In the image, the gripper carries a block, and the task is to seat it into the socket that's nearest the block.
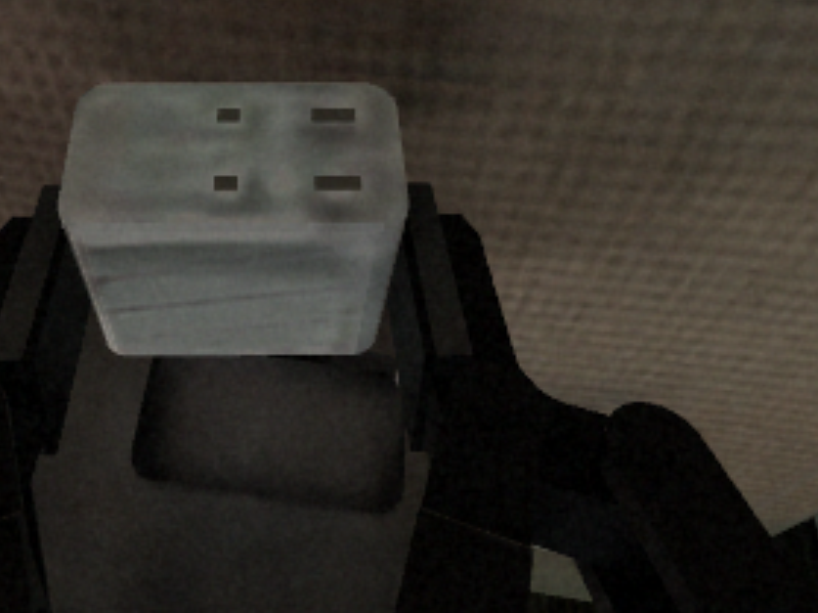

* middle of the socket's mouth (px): (273, 414)
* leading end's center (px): (242, 288)
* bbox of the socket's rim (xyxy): [124, 324, 407, 518]
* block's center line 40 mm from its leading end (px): (236, 182)
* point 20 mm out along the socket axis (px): (273, 381)
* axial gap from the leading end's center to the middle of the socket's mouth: 33.7 mm
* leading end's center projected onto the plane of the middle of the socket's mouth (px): (245, 354)
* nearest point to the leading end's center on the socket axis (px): (274, 354)
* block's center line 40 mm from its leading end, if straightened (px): (237, 179)
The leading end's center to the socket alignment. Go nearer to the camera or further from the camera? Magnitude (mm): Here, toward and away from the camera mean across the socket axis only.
nearer, 13.4 mm
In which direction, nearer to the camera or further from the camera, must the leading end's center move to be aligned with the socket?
nearer
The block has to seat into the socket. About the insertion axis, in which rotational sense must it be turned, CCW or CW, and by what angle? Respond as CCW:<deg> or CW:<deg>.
CW:8
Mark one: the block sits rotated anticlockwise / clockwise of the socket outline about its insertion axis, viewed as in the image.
anticlockwise
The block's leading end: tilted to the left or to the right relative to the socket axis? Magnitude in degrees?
0°
